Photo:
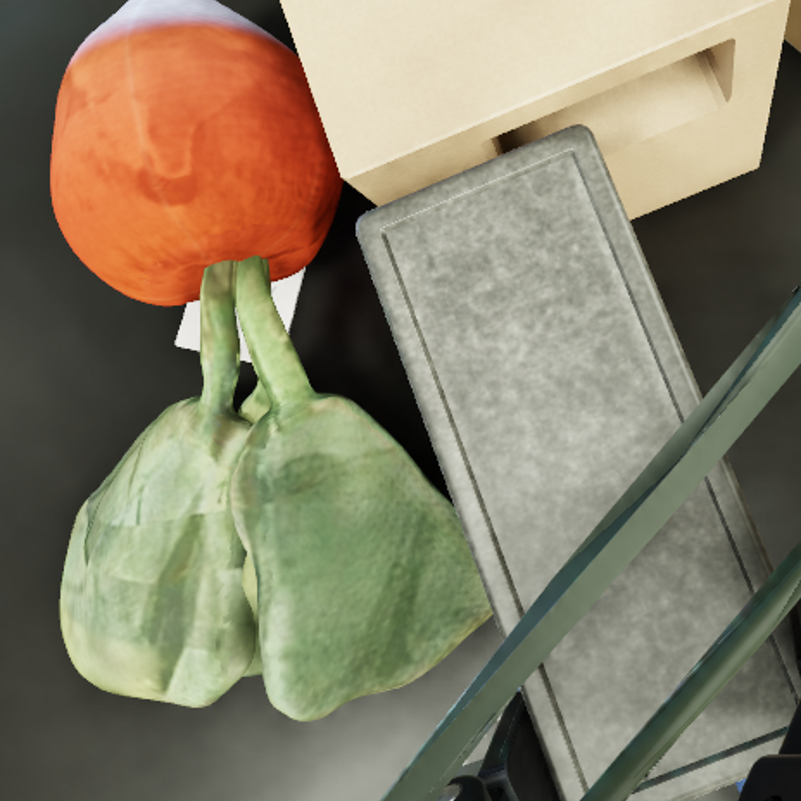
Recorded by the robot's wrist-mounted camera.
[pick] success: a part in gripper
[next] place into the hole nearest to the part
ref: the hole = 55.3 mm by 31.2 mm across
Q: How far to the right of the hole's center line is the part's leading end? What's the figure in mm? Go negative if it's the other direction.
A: -32.0
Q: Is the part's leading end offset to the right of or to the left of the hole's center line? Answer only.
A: Left
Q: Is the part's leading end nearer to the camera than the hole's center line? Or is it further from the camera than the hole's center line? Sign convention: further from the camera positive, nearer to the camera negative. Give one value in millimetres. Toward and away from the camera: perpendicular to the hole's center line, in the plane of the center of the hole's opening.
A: +3.3
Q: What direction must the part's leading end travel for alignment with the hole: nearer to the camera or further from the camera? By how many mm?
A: 3.3 mm nearer
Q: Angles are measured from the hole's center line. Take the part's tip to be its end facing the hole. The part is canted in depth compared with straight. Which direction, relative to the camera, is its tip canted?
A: Toward the camera
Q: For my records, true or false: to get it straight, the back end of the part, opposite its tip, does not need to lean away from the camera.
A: True
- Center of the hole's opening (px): (615, 122)
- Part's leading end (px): (484, 188)
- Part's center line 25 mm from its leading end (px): (524, 290)
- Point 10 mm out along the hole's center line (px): (631, 162)
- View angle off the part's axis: 68.4°
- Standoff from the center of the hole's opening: 1.6 mm
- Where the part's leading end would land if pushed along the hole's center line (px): (481, 181)
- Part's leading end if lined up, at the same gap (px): (617, 128)
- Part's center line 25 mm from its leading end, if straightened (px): (523, 290)
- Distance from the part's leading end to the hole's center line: 32.2 mm
